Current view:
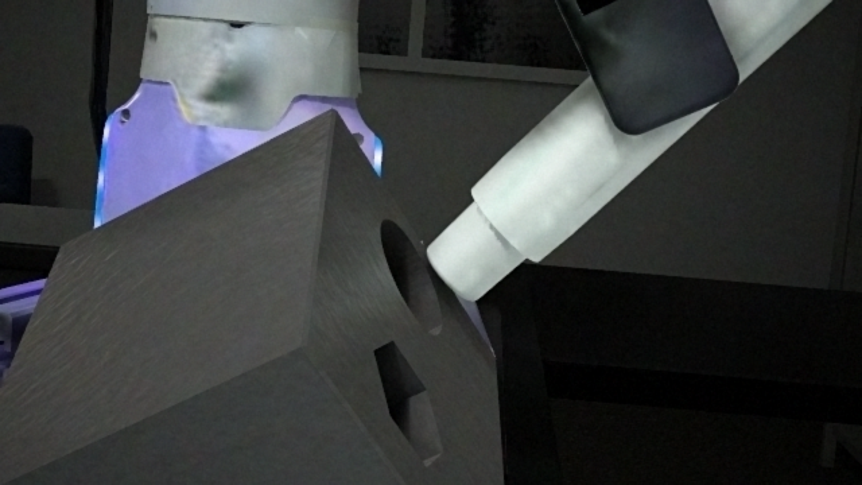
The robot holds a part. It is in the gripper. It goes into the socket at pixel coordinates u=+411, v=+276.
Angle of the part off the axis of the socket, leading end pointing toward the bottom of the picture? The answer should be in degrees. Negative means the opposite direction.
+17.2
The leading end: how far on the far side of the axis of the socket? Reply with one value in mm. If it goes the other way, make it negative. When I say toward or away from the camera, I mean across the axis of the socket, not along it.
+15.1
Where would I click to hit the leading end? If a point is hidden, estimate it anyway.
(449, 276)
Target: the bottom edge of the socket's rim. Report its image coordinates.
(438, 334)
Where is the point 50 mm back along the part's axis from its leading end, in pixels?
(654, 87)
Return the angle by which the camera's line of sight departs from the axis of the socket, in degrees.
74.5 degrees
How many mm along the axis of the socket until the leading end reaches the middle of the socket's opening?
2.2 mm
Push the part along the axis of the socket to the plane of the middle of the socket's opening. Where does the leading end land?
(438, 281)
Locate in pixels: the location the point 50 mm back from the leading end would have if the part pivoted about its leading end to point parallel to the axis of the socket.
(702, 159)
